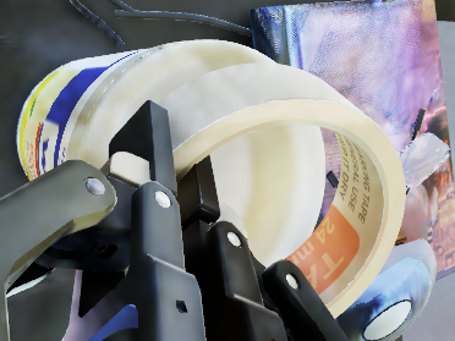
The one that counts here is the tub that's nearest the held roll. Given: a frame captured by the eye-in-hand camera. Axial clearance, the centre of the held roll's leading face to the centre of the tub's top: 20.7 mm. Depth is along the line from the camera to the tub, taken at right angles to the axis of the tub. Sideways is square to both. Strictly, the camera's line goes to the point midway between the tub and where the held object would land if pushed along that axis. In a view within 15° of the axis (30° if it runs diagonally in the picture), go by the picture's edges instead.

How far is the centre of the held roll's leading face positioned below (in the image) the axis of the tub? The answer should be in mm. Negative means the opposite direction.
1.1
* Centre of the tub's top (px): (216, 176)
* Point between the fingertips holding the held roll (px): (156, 137)
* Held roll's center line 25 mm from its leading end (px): (267, 231)
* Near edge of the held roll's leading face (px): (119, 147)
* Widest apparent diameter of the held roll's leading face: 273 px
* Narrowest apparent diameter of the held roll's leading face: 216 px
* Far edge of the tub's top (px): (321, 214)
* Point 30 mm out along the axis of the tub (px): (253, 189)
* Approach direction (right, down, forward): [-0.43, 0.06, 0.90]
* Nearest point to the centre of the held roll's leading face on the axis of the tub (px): (240, 185)
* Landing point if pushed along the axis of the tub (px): (216, 179)
